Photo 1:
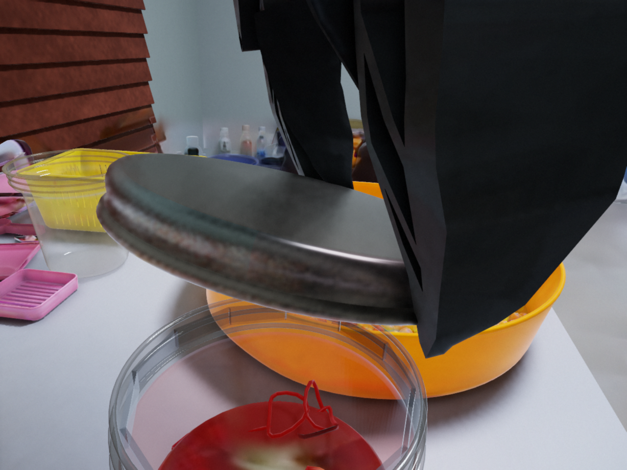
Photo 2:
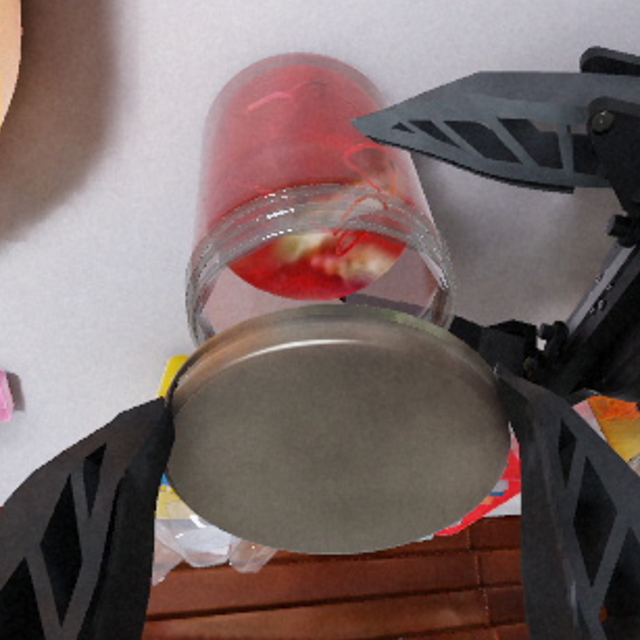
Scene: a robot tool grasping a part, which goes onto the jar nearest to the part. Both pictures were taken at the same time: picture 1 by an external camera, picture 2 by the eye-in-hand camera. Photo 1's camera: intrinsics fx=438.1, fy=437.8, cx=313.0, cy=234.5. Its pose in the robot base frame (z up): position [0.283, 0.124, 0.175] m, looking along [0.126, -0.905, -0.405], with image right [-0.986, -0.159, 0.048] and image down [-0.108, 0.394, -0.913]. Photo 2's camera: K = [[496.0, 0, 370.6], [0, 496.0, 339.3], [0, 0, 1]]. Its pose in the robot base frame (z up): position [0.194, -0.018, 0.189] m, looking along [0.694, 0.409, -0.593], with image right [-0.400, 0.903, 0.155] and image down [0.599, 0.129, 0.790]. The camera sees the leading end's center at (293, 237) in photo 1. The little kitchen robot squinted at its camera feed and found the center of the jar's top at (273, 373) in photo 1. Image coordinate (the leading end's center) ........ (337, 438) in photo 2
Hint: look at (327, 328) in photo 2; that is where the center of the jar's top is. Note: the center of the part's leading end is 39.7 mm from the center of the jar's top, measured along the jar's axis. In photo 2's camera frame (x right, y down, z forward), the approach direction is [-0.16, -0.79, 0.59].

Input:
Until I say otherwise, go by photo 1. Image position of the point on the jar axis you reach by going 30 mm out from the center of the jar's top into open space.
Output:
(274, 276)

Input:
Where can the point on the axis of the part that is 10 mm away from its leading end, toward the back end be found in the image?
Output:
(303, 197)

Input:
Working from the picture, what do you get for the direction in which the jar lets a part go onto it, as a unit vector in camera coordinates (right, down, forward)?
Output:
[-0.05, 0.91, 0.41]

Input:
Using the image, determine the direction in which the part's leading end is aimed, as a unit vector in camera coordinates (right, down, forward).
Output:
[-0.24, 0.94, 0.24]

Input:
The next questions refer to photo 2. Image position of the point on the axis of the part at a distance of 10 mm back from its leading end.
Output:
(337, 471)

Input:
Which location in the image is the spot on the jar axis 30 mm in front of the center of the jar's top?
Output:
(339, 412)

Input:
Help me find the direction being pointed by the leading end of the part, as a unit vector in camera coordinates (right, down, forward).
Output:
[-0.05, -0.64, 0.77]

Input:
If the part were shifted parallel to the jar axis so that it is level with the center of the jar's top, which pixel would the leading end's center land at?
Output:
(322, 319)

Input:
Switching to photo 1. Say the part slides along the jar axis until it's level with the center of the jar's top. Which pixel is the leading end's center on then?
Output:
(289, 368)

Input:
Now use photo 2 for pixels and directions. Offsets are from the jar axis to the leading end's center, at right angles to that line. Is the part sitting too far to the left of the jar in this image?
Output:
Yes

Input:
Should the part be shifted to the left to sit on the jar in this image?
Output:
No

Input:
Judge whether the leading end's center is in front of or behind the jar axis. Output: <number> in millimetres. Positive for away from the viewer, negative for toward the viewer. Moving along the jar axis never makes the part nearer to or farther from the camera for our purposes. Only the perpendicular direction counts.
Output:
-4.7

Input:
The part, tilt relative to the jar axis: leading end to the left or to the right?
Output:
Right

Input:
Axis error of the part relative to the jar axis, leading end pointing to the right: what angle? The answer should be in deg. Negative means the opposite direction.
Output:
6

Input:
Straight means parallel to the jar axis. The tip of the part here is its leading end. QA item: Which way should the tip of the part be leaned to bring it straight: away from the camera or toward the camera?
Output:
The tip should be leaned 13° toward the camera.

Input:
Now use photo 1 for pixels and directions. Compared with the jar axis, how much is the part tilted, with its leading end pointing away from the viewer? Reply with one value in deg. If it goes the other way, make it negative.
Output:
-9
